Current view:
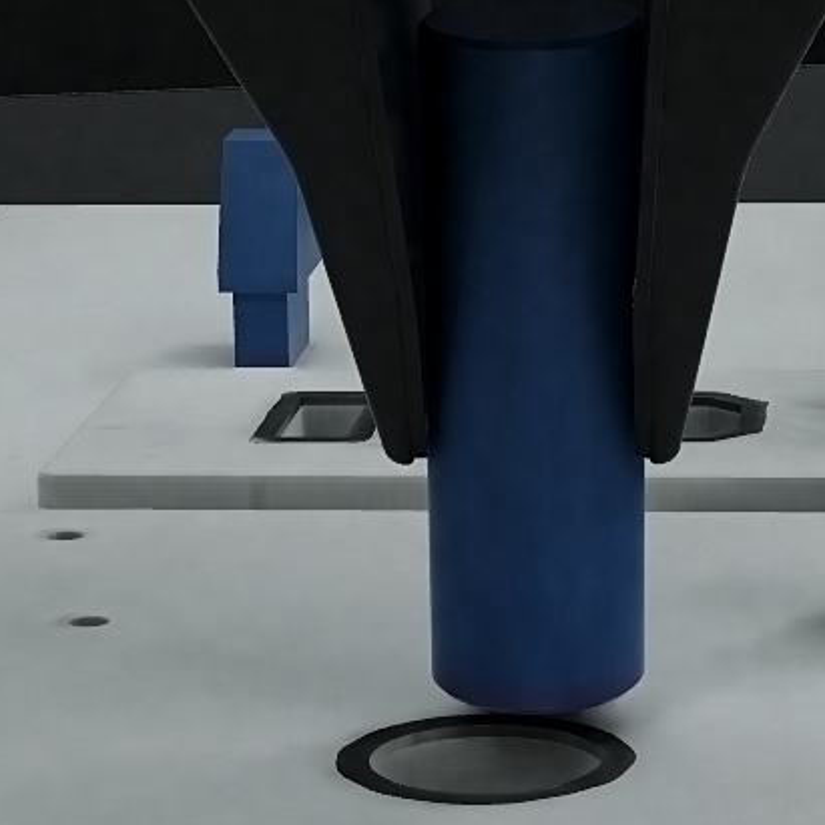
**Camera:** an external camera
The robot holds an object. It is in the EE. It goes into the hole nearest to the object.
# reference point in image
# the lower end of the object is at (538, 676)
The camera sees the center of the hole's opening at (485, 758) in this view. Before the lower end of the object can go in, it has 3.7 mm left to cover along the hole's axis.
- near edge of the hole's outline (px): (485, 793)
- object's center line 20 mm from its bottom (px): (533, 422)
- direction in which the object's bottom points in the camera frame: [0.02, 0.91, 0.42]
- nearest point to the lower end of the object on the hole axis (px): (484, 709)
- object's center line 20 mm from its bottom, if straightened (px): (534, 414)
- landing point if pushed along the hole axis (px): (539, 723)
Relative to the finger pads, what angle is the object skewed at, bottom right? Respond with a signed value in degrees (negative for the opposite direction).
0
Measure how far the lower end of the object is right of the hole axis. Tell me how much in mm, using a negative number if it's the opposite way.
4.0
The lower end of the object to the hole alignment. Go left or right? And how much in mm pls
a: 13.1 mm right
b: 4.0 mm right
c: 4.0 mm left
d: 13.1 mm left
c
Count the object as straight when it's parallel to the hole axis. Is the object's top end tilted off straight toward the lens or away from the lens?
Toward the lens, 6 degrees.
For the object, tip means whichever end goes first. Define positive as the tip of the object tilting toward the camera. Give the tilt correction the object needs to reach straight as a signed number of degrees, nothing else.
6
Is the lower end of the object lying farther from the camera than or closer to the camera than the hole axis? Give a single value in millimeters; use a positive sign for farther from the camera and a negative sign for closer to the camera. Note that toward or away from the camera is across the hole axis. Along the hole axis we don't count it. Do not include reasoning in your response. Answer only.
8.7
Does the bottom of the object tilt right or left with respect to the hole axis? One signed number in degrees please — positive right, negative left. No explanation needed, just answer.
0
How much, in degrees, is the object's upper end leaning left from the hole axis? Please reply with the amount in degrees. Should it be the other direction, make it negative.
0
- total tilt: 7°
